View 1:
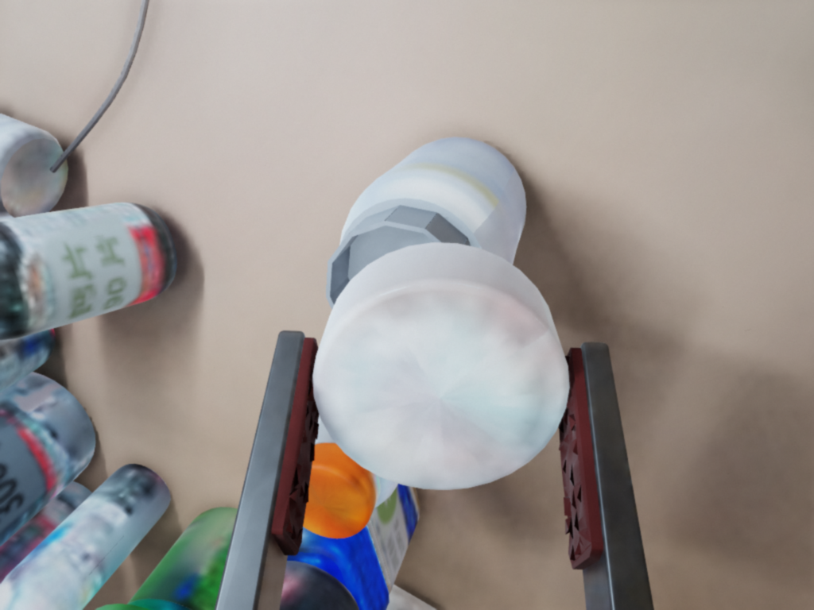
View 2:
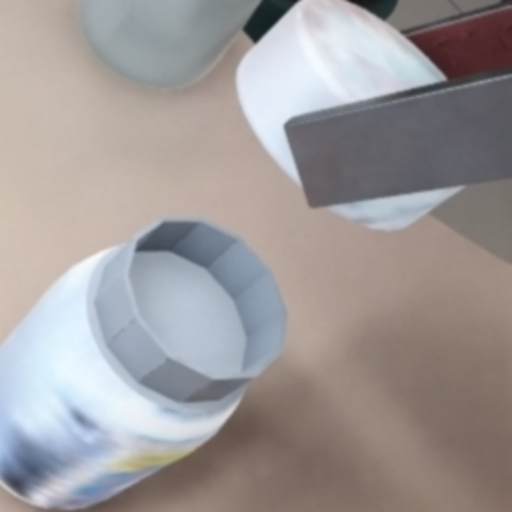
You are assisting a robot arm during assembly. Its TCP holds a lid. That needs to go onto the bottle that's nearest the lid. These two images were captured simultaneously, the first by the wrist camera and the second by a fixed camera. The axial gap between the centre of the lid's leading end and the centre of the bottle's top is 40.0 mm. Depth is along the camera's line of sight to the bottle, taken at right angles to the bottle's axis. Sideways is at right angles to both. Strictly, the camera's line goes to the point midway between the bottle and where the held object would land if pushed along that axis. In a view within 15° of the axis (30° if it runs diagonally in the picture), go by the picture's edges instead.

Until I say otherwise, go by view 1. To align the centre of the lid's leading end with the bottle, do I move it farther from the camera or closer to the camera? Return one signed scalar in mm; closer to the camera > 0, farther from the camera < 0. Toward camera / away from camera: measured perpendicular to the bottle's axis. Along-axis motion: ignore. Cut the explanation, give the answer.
-16.4

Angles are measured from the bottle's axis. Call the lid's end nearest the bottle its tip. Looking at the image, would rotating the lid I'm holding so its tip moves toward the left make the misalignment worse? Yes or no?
Yes

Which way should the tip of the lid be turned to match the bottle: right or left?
Right
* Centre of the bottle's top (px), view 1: (396, 295)
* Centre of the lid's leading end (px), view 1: (439, 345)
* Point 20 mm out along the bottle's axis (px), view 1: (375, 324)
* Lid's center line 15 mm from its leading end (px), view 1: (439, 383)
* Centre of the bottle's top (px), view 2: (207, 294)
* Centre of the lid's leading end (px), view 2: (324, 138)
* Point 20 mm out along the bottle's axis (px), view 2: (253, 255)
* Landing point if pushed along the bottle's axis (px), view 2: (227, 227)
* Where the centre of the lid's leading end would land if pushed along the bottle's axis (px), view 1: (469, 279)
